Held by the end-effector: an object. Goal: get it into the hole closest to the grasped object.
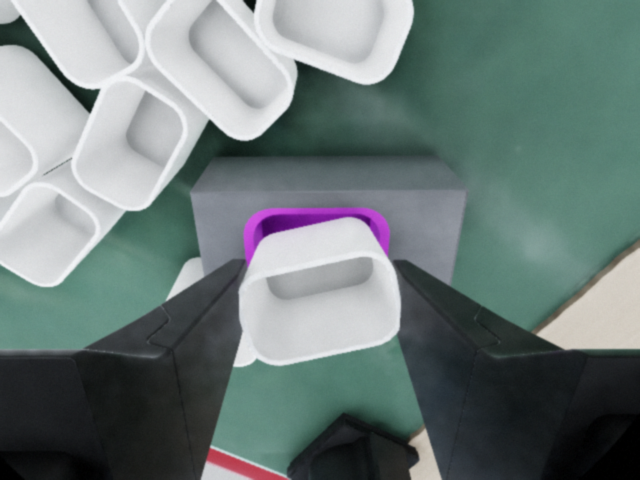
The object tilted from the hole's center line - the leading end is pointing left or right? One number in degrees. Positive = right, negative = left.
-0.6

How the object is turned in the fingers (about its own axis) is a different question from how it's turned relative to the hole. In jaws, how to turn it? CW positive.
+13.2°

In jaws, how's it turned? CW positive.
-13.2°

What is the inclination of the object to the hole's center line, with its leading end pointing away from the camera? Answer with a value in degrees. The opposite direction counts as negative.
13.6

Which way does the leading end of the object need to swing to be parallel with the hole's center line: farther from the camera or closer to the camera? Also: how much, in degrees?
13.6° closer

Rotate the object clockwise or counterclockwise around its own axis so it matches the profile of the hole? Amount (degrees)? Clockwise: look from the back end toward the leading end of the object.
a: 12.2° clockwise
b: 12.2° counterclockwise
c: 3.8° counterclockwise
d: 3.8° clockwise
a

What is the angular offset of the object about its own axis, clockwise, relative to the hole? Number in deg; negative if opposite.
-12.2
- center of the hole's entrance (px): (316, 252)
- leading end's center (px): (317, 260)
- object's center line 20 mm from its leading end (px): (318, 280)
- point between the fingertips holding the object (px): (312, 275)
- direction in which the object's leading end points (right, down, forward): [-0.02, -0.26, 0.96]
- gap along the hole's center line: 5.7 mm
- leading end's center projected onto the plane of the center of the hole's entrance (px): (317, 252)
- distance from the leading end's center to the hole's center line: 0.2 mm
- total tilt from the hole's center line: 13.7°
